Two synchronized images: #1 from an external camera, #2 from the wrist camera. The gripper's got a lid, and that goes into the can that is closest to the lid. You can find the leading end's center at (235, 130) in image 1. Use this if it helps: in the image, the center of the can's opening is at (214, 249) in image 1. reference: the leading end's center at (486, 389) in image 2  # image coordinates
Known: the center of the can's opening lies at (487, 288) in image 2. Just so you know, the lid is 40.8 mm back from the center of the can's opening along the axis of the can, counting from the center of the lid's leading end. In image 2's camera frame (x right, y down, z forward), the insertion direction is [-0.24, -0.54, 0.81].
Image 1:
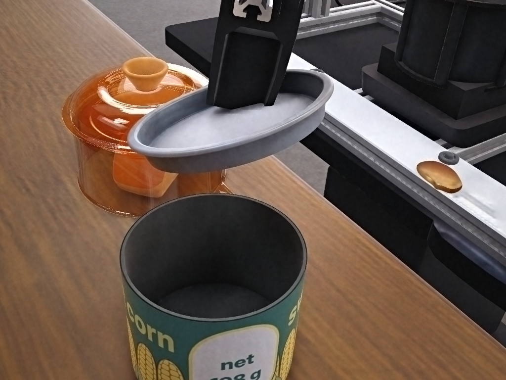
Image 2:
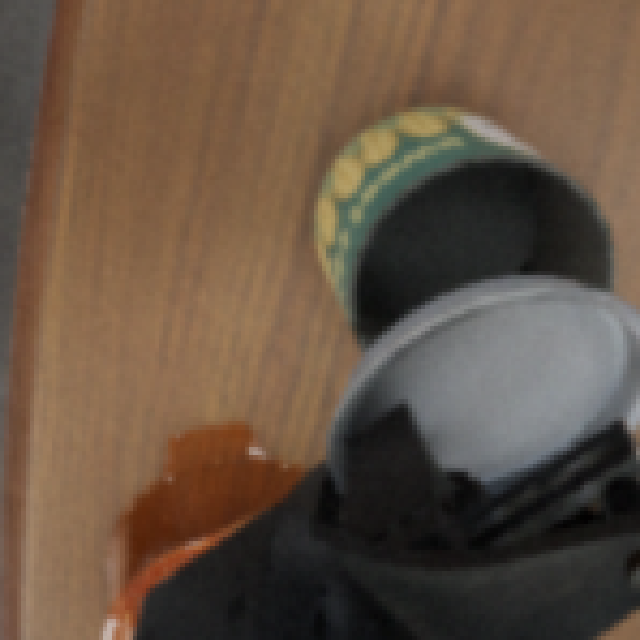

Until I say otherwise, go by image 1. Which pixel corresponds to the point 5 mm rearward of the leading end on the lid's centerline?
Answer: (231, 116)

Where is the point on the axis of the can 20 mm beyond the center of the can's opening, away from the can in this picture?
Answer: (215, 204)

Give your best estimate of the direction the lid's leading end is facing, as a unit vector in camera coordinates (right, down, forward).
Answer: [0.25, 0.87, 0.43]

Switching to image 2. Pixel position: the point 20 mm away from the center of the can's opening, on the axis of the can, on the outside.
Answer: (515, 322)

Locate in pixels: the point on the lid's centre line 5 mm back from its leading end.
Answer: (494, 408)

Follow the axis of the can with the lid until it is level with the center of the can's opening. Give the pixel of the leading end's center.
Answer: (432, 309)

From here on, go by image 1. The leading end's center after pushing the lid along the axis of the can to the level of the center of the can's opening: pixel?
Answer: (231, 226)

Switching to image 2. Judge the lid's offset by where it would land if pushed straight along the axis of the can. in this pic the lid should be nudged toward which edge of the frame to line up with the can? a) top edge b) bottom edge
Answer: a

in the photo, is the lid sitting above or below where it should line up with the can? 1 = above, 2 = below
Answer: 2

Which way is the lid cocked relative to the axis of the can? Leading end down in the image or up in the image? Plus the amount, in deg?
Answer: up, 20°

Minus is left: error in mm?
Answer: -13.0 mm

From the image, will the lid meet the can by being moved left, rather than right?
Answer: No

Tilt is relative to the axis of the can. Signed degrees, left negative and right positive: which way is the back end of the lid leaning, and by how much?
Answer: +3°

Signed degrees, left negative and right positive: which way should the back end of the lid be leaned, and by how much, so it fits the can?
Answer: -3°

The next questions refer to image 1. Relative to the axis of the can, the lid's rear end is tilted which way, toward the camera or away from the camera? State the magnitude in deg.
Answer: away, 11°

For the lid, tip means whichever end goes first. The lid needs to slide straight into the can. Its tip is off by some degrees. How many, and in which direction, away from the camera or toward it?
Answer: 11 degrees, toward the camera.

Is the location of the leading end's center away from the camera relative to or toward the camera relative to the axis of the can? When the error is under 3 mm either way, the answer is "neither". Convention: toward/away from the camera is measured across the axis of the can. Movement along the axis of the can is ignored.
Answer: away

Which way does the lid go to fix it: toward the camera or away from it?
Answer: Toward the camera, 12.3 mm.

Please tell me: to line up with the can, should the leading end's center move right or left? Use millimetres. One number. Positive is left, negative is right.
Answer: +5.8
